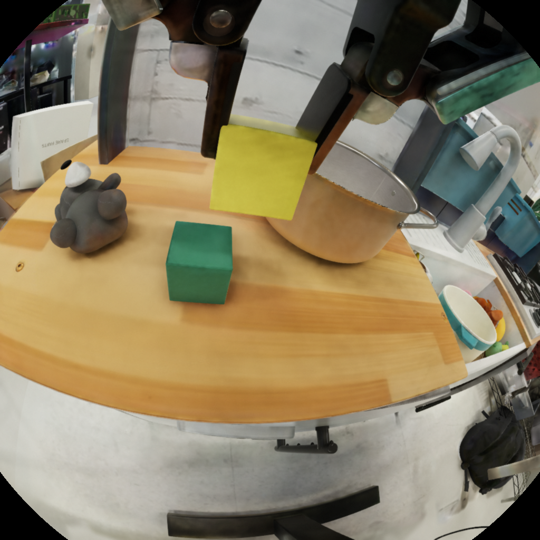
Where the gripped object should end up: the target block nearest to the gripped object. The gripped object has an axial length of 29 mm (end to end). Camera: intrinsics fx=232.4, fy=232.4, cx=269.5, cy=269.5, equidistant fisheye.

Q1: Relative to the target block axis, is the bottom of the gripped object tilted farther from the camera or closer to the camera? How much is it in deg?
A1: Closer, 5°
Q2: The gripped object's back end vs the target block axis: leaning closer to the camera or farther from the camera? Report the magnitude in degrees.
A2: Farther, 5°
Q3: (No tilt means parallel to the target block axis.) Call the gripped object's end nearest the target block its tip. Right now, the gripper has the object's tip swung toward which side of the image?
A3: Right
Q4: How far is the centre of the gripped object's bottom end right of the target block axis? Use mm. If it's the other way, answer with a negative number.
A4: 16.6
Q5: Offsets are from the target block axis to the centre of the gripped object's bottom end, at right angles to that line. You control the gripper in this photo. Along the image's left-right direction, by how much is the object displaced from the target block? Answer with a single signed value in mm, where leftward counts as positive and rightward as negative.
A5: -16.6 mm
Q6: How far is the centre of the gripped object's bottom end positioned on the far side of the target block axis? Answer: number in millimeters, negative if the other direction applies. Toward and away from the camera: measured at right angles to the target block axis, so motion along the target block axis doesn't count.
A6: 0.9
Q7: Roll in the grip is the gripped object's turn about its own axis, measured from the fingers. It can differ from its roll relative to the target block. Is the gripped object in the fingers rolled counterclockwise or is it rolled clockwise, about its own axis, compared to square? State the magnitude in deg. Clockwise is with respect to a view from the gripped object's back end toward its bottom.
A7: Clockwise, 2°
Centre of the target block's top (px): [201, 242]
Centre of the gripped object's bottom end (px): [250, 197]
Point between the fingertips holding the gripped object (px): [258, 153]
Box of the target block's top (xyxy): [164, 219, 233, 270]
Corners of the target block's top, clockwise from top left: [175, 219], [232, 225], [233, 270], [164, 264]
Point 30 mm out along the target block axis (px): [208, 186]
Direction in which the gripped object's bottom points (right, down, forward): [-0.23, 0.71, 0.66]
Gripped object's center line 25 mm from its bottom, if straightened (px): [267, 137]
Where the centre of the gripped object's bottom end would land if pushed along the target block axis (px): [236, 247]
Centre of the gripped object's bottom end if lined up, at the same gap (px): [208, 190]
